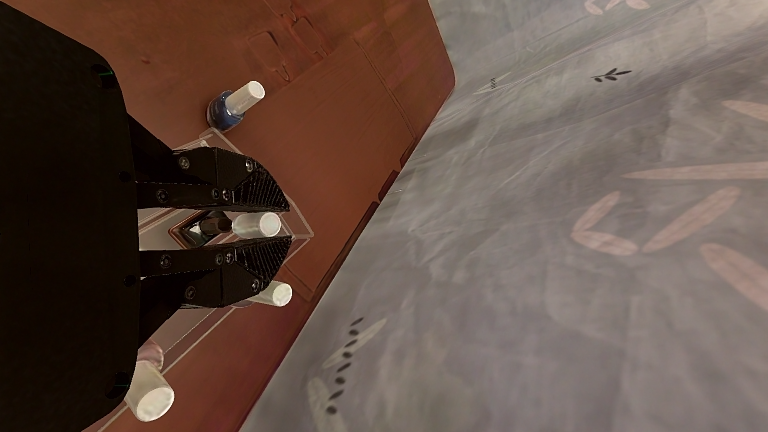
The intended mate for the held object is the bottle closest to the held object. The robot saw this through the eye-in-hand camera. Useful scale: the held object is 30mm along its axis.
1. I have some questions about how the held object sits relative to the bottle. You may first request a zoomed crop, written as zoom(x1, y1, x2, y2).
zoom(200, 210, 300, 310)
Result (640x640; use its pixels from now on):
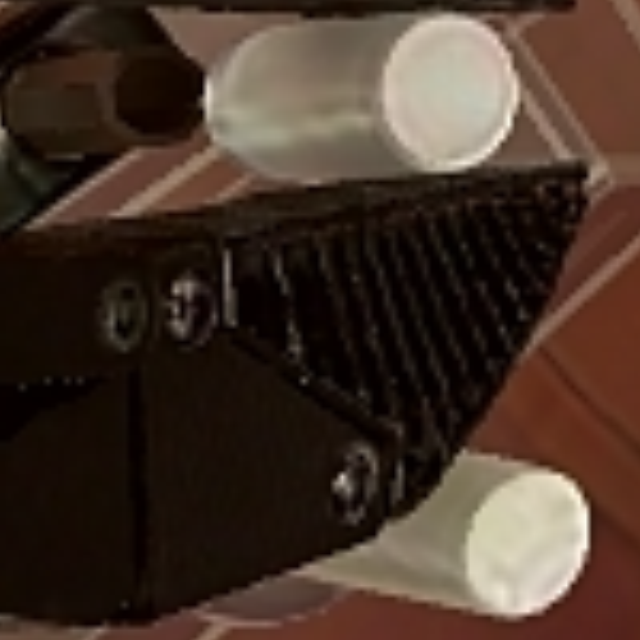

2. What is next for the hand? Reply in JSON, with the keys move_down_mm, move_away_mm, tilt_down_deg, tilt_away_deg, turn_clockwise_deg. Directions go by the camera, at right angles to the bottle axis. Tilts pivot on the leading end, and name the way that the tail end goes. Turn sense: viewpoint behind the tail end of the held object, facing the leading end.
{"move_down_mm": -2.1, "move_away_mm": -3.4, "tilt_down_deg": -1, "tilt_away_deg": -5, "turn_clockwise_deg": 0}

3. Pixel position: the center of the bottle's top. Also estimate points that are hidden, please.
(155, 96)

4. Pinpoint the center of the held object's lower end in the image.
(280, 103)

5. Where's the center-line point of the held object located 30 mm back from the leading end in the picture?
(451, 90)

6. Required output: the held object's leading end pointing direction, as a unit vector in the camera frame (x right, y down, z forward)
[-0.83, 0.06, 0.56]

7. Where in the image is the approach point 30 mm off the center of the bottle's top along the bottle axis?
(277, 83)

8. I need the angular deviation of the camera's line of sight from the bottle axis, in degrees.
21°

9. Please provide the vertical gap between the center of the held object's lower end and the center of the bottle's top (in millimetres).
22.8 mm

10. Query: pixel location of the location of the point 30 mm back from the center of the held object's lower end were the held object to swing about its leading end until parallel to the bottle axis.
(424, 90)

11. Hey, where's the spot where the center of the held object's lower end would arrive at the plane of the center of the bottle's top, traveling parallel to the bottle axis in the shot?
(189, 111)
